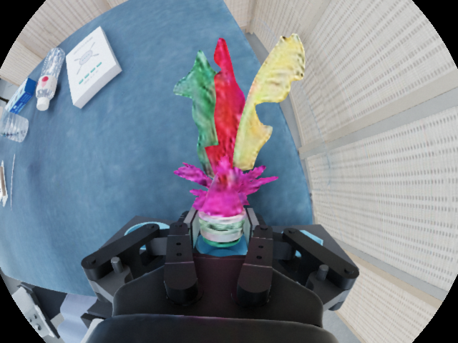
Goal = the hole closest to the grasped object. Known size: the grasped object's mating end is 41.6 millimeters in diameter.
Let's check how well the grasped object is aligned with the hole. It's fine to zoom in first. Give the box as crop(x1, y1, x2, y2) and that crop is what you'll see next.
crop(120, 40, 360, 280)
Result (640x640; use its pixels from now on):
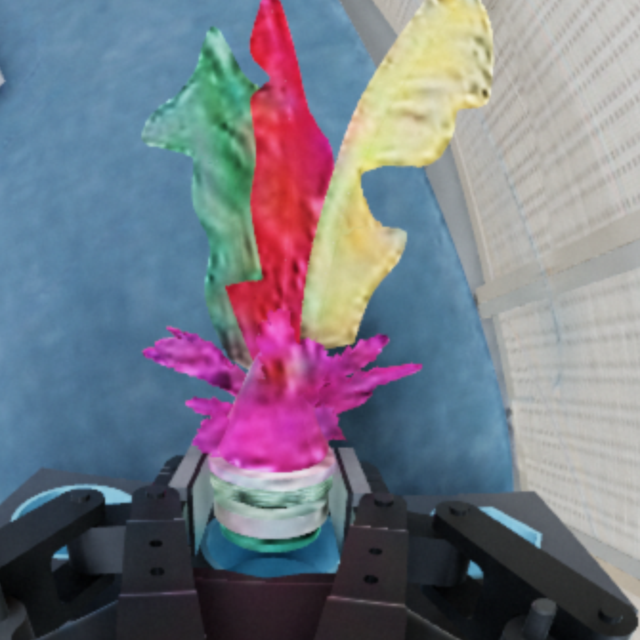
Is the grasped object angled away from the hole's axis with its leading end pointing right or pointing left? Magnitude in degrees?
0°
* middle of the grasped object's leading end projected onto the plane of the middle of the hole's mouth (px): (270, 534)
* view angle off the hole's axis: 55°
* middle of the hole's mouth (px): (276, 540)
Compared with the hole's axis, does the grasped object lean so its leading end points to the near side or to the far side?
near side
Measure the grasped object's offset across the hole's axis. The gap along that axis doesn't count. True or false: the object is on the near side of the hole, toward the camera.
False
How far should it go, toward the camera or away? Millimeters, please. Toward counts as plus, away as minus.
+4 mm
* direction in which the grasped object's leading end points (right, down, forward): [-0.04, 0.99, 0.14]
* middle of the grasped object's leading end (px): (270, 526)
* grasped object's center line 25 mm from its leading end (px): (272, 460)
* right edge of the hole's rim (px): (344, 540)
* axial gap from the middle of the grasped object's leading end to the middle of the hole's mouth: 3 mm
